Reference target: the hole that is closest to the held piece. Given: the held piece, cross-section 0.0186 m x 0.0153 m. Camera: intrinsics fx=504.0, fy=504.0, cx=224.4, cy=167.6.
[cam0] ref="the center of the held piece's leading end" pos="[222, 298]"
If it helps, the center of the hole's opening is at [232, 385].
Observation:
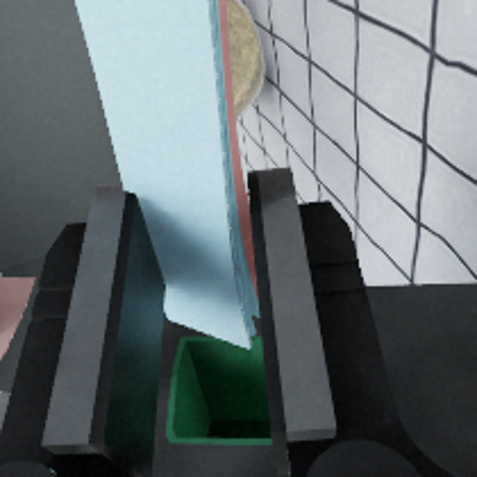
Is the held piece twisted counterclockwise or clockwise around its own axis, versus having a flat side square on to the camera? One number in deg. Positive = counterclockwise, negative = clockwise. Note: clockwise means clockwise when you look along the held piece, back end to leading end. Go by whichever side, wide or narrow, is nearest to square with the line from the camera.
-35
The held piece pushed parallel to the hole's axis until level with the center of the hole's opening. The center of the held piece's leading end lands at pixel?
[234, 354]
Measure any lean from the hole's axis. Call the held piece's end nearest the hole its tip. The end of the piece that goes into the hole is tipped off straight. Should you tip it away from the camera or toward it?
toward
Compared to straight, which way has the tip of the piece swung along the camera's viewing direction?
Away from the camera
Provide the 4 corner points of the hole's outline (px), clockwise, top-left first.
[182, 341], [289, 339], [292, 438], [168, 437]
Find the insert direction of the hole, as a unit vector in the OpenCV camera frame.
[0.13, 0.78, 0.61]
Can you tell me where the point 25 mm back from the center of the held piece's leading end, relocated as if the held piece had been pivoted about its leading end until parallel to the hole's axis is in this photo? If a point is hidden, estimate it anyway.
[201, 206]
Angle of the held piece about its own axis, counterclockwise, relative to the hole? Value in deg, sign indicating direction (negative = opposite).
-20
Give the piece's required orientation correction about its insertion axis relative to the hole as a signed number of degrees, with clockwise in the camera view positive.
-20°
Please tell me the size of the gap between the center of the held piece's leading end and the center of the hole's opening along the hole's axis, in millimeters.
20
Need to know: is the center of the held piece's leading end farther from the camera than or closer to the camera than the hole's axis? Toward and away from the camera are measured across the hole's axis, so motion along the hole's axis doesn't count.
farther
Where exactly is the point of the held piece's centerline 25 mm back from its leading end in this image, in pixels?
[204, 223]
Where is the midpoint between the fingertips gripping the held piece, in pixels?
[202, 245]
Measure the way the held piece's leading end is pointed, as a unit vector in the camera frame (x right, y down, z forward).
[0.11, 0.67, 0.73]
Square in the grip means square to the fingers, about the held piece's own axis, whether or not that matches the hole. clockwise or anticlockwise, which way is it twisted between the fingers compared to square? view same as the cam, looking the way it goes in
clockwise
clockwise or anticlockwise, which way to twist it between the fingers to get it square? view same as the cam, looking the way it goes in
anticlockwise
